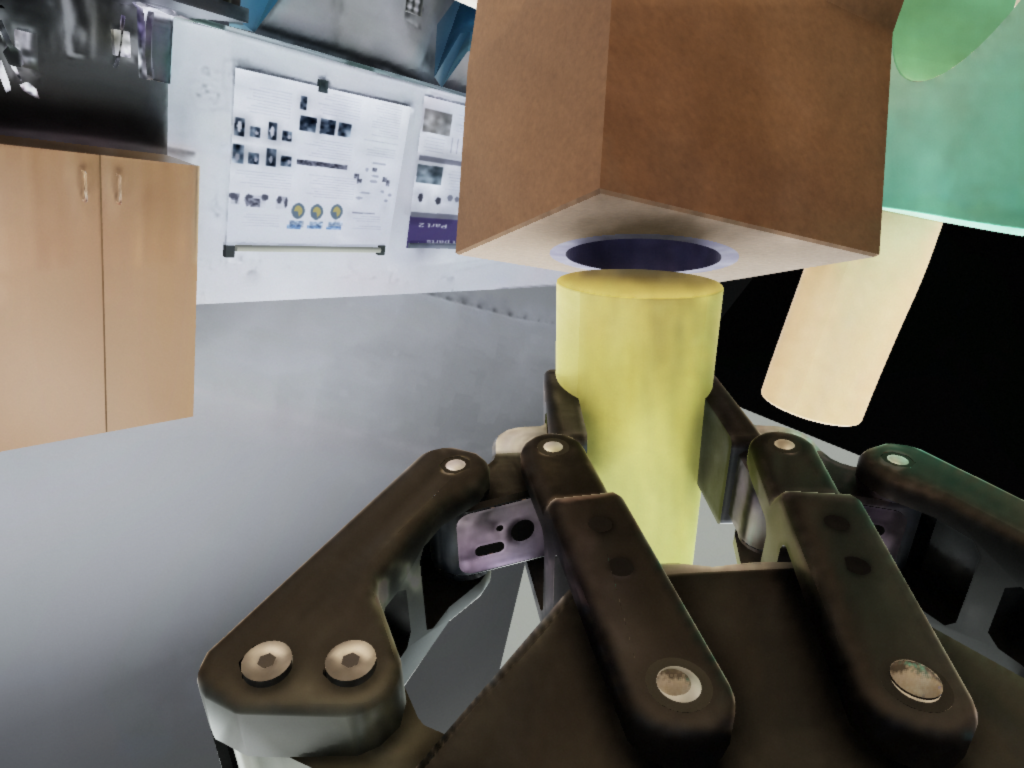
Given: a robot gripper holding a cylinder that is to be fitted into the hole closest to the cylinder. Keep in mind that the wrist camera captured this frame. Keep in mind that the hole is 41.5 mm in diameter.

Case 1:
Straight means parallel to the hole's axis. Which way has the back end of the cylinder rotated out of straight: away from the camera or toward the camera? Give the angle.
Away from the camera, 20°
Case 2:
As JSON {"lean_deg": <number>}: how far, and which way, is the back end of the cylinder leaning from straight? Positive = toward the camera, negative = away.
{"lean_deg": -20}
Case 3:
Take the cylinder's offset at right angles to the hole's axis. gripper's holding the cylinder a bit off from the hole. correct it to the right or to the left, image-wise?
to the right
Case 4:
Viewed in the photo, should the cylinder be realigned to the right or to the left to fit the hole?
Right
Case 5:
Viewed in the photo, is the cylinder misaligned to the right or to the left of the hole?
Left
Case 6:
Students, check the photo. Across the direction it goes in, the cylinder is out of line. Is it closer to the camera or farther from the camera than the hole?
Closer
